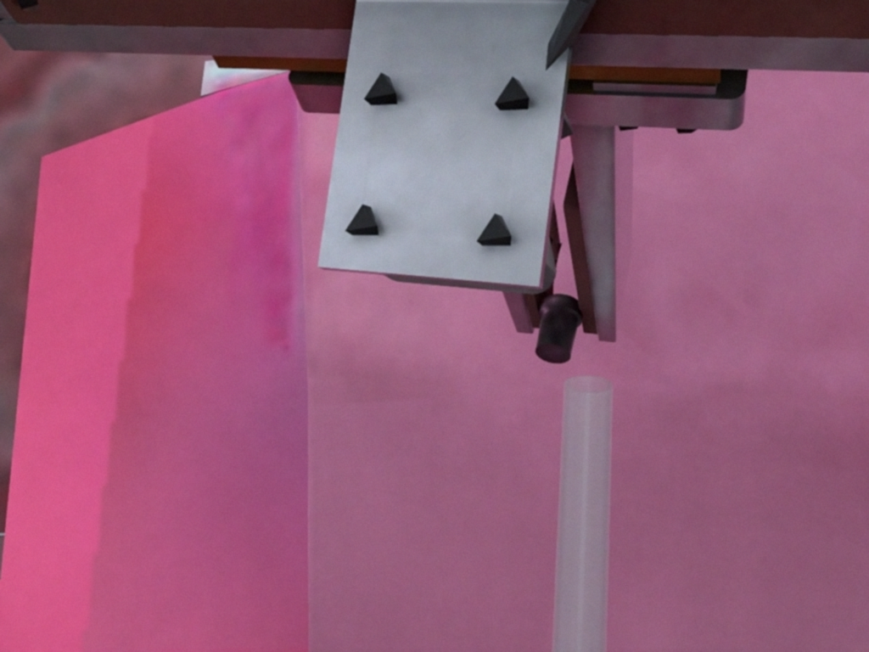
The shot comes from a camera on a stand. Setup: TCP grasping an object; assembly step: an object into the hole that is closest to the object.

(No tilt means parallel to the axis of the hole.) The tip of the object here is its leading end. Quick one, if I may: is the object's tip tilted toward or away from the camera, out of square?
Toward
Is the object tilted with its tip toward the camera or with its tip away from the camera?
It's tilted 10° with its tip toward the camera.
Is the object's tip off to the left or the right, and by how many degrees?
The left, 7°
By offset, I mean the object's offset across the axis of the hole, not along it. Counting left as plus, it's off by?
7 mm
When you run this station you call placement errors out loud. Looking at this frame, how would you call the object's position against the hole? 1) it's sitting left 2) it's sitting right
1
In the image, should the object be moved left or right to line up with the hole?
Right
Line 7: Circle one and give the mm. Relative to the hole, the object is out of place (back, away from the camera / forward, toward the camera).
Forward, toward the camera, 7 mm
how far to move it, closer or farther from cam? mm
farther, 7 mm
